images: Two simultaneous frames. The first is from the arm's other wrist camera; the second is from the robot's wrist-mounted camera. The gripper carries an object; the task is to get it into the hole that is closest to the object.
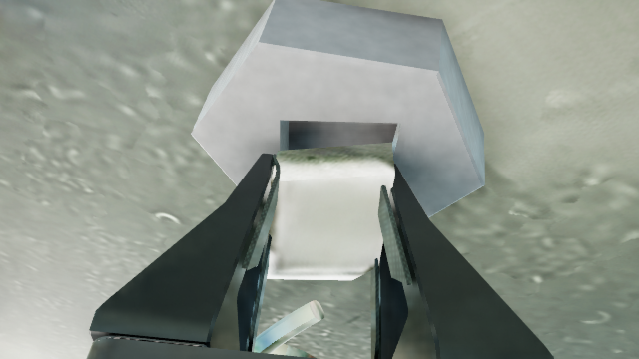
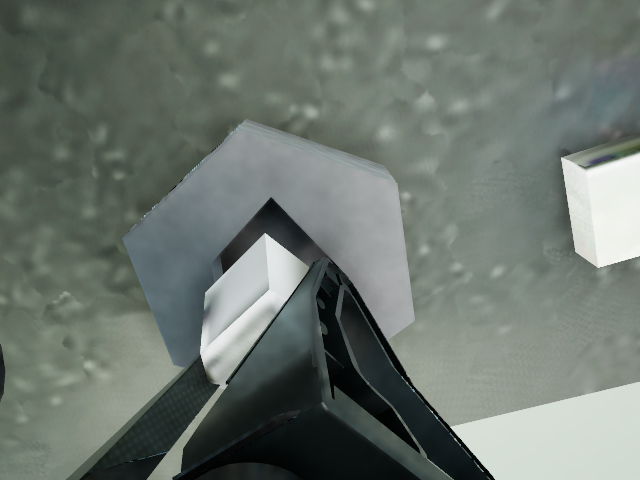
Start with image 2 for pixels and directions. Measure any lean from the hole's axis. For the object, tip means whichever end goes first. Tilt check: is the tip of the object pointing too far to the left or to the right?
left

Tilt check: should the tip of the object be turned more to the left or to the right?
right

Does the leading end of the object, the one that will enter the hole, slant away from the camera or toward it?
toward
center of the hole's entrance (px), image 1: (334, 160)
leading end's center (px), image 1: (328, 191)
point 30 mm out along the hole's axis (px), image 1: (318, 238)
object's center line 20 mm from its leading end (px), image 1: (325, 234)
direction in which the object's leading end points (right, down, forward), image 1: [0.06, -0.58, 0.81]
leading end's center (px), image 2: (272, 303)
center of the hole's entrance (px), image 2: (276, 282)
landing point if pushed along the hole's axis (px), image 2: (275, 282)
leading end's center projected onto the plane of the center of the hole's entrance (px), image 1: (335, 161)

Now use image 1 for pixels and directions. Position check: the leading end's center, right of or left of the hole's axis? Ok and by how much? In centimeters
right, 0.03 cm
